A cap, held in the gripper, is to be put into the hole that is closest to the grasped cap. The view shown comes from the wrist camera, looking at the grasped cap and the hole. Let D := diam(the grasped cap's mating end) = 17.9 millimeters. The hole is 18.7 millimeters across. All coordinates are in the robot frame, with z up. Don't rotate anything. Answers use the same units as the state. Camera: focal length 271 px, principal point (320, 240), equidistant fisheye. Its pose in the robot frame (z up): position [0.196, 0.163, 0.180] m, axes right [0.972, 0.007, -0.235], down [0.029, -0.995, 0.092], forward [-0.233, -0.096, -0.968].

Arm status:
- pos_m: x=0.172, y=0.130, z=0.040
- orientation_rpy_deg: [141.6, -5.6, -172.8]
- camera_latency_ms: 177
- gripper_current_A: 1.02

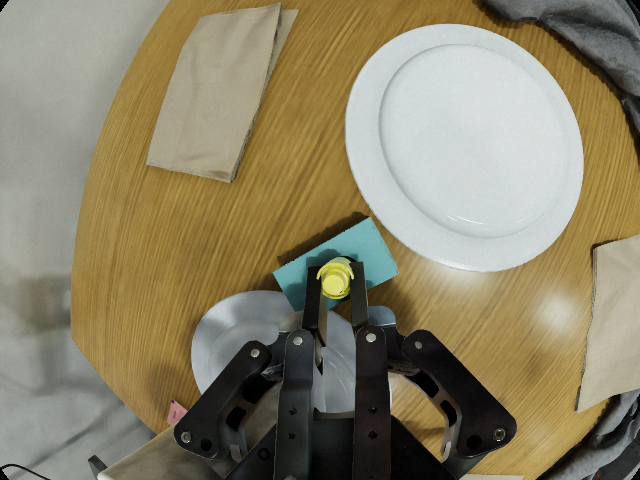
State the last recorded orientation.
[141.6, -5.6, -172.8]

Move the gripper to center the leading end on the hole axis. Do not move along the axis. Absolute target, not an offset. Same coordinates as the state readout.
x=0.174, y=0.128, z=0.040
